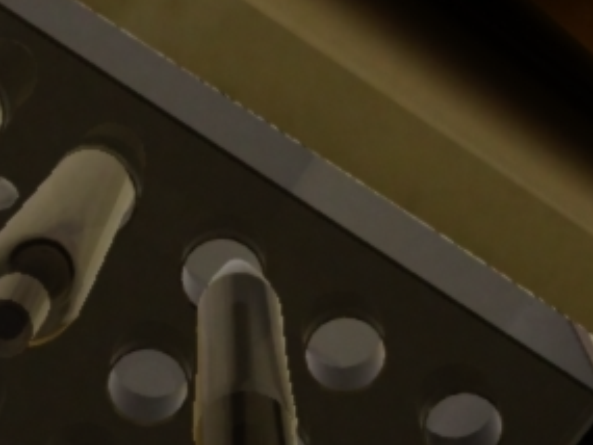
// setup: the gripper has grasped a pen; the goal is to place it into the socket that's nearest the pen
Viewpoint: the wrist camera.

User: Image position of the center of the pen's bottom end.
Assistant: [237, 270]

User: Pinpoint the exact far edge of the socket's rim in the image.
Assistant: [221, 316]

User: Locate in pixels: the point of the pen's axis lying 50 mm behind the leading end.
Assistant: [244, 418]

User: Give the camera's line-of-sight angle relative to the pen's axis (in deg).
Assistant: 19°

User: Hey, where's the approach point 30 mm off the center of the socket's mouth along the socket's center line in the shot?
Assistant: [219, 353]

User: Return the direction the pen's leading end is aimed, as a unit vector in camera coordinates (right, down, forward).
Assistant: [-0.06, -0.39, 0.92]

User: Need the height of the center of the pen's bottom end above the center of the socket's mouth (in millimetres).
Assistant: 2.0 mm

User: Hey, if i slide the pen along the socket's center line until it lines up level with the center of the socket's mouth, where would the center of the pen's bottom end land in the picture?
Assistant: [237, 265]

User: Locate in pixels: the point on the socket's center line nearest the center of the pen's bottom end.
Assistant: [222, 282]

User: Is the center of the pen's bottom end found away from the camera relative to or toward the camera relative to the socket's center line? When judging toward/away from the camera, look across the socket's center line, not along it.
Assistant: toward

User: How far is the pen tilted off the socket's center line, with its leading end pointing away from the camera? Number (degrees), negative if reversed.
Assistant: -1

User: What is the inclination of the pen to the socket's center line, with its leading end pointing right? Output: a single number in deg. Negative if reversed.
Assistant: -1

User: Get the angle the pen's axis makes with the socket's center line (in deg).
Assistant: 2°
